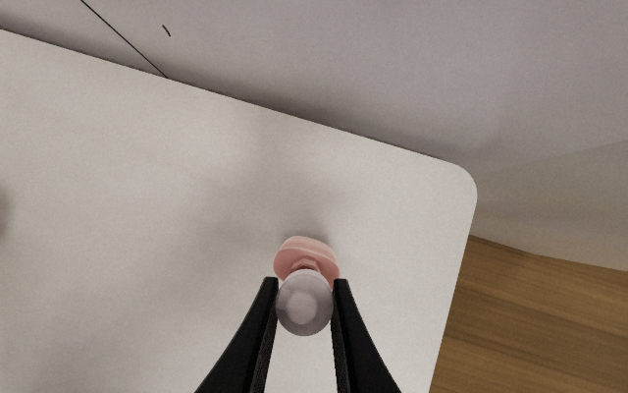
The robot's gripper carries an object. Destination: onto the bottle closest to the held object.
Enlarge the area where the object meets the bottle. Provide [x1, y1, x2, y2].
[250, 260, 350, 360]
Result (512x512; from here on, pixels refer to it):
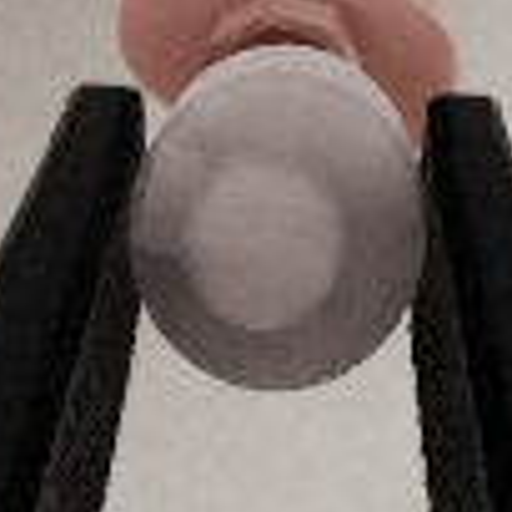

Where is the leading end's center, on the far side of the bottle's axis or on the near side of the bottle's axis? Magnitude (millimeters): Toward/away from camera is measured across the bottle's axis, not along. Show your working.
Leading end at (283, 180), bottle at (278, 100)
Gap along the axis ≈ 23.1 mm
Pushed straight on, it lands at (291, 105)
Its miss has a component of 2.8 px to the far side
Scale that way ≈ 8.89 px/mm
Offset = 2.8 / 8.89 = 0.3 mm
Answer: 0.3 mm to the far side

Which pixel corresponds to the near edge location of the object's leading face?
(301, 43)

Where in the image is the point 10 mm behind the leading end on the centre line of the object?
(278, 214)

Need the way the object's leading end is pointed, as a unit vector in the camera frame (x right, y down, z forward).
[0.01, 0.14, 0.99]

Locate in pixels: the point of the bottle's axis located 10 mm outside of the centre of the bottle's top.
(273, 129)

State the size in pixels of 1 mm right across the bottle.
8.6
